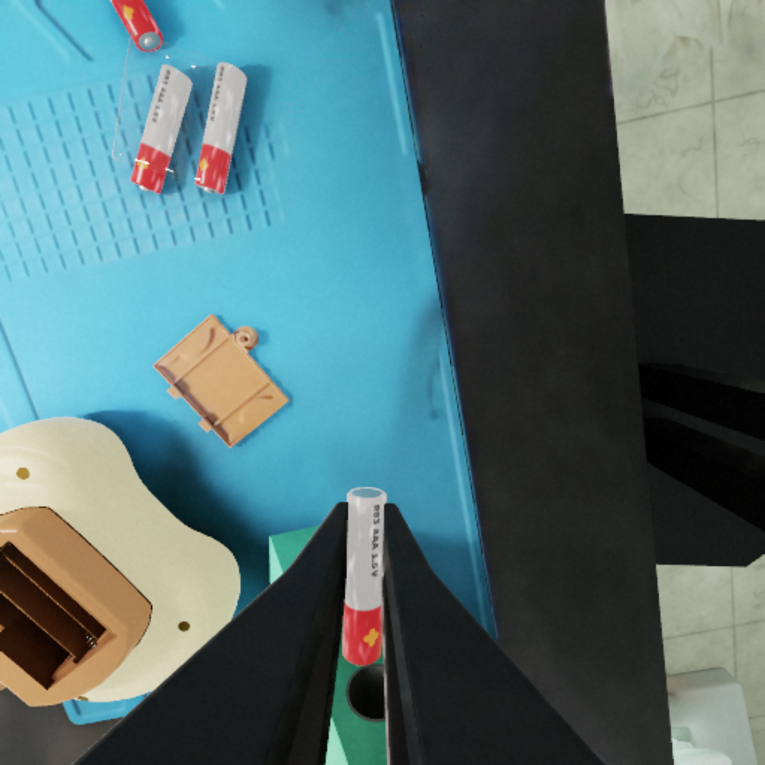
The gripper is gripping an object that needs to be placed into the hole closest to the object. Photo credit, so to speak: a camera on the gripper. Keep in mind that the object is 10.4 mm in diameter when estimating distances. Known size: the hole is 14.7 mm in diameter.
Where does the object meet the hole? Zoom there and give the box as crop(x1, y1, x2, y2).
crop(260, 500, 510, 750)
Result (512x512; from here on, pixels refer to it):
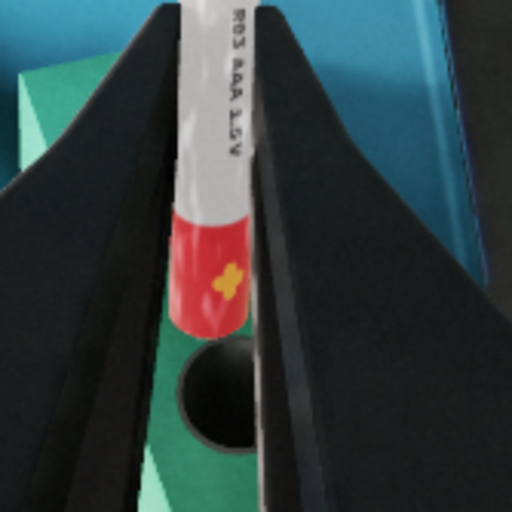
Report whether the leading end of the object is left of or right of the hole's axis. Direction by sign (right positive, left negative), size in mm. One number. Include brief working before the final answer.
Leading end at (208, 320), hole at (238, 390)
Gap along the axis ≈ 10.6 mm
Pushed straight in, it lands at (206, 387)
Its miss has a component of 31.6 px left
Scale that way ≈ 7.56 px/mm
Offset = 31.6 / 7.56 = 4.2 mm
=> -4.2
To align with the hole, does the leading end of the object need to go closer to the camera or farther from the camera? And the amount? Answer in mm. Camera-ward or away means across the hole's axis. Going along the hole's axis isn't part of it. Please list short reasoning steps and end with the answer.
Leading end at (208, 320), hole at (238, 390)
Gap along the axis ≈ 10.6 mm
Pushed straight in, it lands at (206, 387)
Its miss has a component of 2.0 px farther from the camera
Scale that way ≈ 7.29 px/mm
Offset = 2.0 / 7.29 = 0.3 mm
=> closer, 0.3 mm
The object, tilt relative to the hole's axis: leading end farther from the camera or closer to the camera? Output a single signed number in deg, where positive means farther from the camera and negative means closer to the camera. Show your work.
Leading end at (208, 320)
30 mm back along its center line: (216, 91)
If it were straight, that would be at (215, 113)
The difference has a component of 25.9 px farther from the camera
At about 4.9 px/mm, that's 25.9 / 4.9 = 5.3 mm
Its rear end leans asin(5.3 / 30) = 10° that way, so its leading end points closer to the camera
=> -10
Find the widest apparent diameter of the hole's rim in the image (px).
112 px
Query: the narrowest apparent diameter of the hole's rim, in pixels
107 px
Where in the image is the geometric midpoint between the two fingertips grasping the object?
(217, 41)
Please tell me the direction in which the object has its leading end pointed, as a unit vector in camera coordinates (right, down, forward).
[-0.03, 1.00, 0.02]
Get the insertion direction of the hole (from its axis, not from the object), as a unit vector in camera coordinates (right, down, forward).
[-0.04, 0.98, 0.20]
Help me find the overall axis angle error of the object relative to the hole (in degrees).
10 degrees
